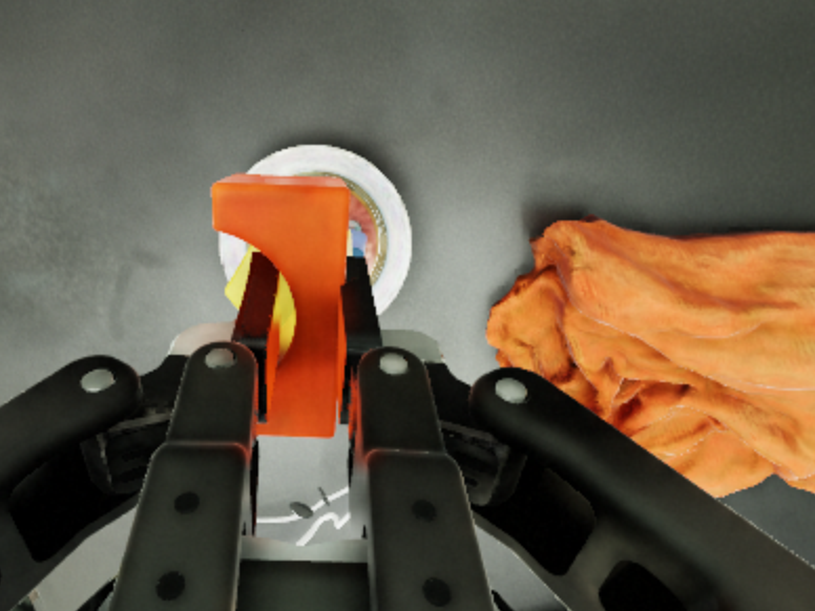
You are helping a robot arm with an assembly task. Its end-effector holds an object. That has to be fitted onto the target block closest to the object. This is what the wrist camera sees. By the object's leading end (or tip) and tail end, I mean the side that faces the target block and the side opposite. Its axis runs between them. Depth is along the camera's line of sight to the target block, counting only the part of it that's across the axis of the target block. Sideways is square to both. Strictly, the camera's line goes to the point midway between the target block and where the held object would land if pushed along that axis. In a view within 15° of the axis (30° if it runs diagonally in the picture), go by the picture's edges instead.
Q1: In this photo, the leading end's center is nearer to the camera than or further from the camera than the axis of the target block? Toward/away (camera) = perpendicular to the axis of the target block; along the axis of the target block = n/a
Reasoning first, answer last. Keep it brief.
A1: Leading end at (284, 285), target block at (288, 290)
Gap along the axis ≈ 14.1 mm
Pushed straight on, it lands at (292, 273)
Its miss has a component of 16.2 px nearer to the camera
Scale that way ≈ 3.08 px/mm
Offset = 16.2 / 3.08 = 5.3 mm
Answer: nearer
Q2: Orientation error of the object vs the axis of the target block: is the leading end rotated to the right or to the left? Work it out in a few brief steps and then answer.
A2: Leading end at (284, 285)
20 mm back along its center line: (280, 308)
If it were straight, that would be at (270, 306)
The difference has a component of 8.7 px to the right
At about 4.11 px/mm, that's 8.7 / 4.11 = 2.1 mm
Its tail end leans asin(2.1 / 20) = 6° that way, so its leading end points to the left
Answer: left
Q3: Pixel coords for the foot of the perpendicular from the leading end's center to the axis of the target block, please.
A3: (280, 303)
